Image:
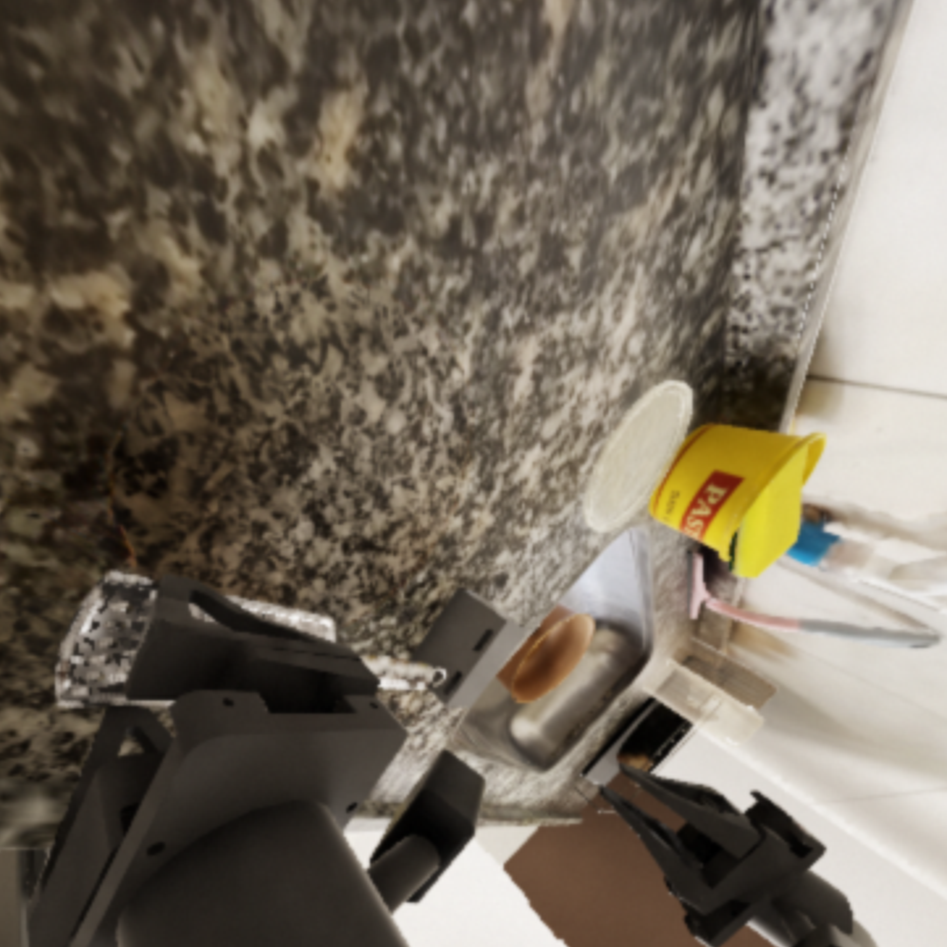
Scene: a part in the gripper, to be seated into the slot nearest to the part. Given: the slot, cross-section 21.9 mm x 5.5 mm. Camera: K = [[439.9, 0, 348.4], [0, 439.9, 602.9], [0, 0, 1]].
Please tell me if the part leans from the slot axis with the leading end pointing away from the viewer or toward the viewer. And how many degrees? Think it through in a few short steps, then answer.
If it were straight, the part would be seen about 31° from end-on
It's seen about 33° from end-on
Its rear end leans 33 - 31 = 2° away from the viewer, so its leading end points toward the viewer
So: toward, 2°
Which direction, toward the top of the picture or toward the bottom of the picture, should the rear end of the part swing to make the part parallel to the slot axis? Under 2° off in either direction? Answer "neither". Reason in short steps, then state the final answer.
Leading end at (444,678)
50 mm back along its center line: (402,674)
If it were straight, that would be at (404,672)
The difference has a component of 1.7 px toward the bottom of the picture
At about 1.52 px/mm, that's 1.7 / 1.52 = 1.1 mm
Its rear end leans asin(1.1 / 50) = 1° that way, so its leading end points toward the top of the picture
So: neither
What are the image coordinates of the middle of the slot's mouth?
(452,683)
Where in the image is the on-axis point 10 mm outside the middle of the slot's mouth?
(445,682)
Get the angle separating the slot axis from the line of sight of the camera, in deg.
30°
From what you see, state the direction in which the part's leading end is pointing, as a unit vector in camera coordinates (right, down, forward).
[0.71, 0.18, 0.68]
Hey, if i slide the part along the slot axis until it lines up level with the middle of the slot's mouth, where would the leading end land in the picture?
(453,680)
